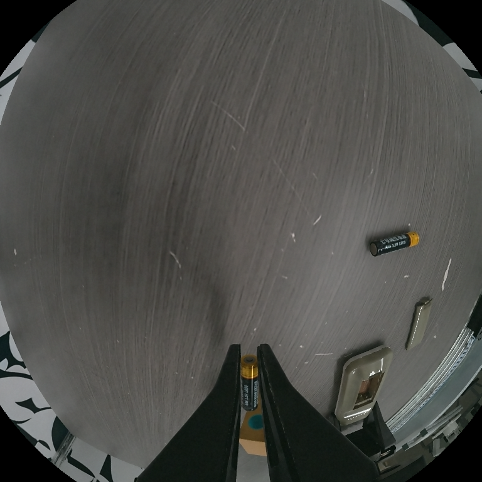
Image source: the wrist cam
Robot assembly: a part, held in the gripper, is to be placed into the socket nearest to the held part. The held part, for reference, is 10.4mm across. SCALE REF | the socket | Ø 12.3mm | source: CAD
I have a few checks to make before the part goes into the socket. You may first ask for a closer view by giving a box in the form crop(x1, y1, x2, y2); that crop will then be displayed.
crop(200, 340, 300, 440)
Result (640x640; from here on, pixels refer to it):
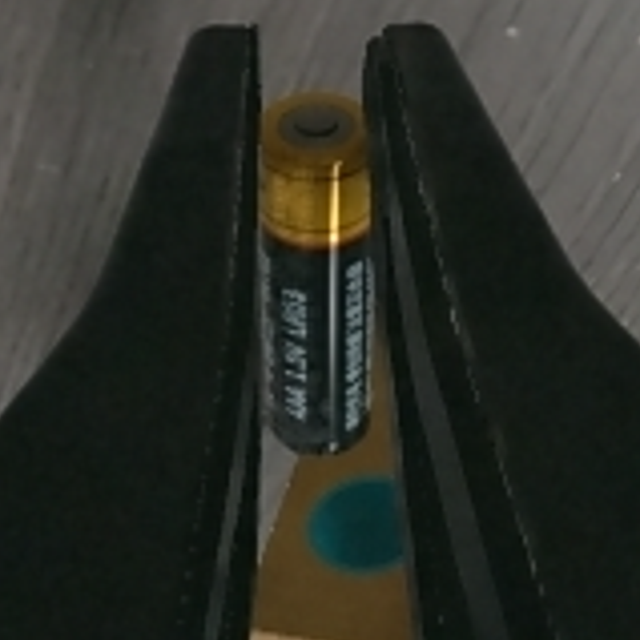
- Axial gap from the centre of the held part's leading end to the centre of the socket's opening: 27.5 mm
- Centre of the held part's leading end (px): (319, 423)
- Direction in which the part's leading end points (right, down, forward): [0.03, 0.99, 0.10]
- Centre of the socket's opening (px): (368, 524)
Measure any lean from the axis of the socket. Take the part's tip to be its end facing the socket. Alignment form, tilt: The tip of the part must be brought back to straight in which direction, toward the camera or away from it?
The tip must be brought back 4° away from the camera.
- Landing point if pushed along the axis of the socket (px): (361, 525)
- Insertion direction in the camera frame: [0.20, 0.96, 0.21]
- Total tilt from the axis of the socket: 12°
